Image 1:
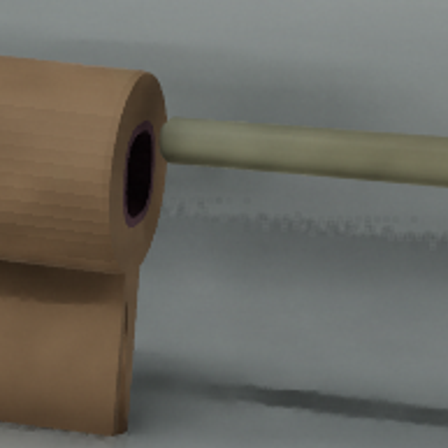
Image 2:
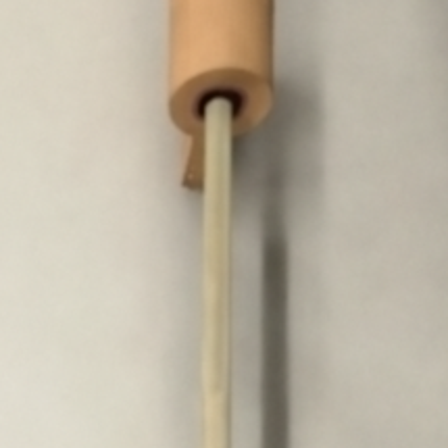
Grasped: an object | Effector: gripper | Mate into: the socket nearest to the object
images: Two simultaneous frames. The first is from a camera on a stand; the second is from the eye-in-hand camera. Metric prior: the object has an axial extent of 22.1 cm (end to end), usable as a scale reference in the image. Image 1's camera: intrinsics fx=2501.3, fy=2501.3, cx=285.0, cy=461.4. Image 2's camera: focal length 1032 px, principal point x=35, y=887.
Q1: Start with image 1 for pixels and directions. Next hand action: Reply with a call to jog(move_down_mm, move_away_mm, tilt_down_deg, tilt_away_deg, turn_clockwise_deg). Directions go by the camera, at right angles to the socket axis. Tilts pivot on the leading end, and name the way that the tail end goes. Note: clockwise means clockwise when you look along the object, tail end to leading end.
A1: jog(3.1, 1.5, 2, 0, 0)
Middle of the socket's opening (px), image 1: x=139, y=174
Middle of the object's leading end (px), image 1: x=163, y=139
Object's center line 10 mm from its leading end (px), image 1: x=280, y=148
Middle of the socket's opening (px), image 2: x=219, y=105
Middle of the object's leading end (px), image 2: x=218, y=104
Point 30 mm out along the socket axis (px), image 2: x=217, y=290
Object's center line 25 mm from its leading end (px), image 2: x=217, y=259
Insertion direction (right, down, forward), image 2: [0.01, -1.00, -0.05]
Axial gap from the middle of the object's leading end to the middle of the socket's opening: 2 mm
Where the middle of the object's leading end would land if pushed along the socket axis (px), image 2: x=218, y=90
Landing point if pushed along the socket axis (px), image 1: x=138, y=136
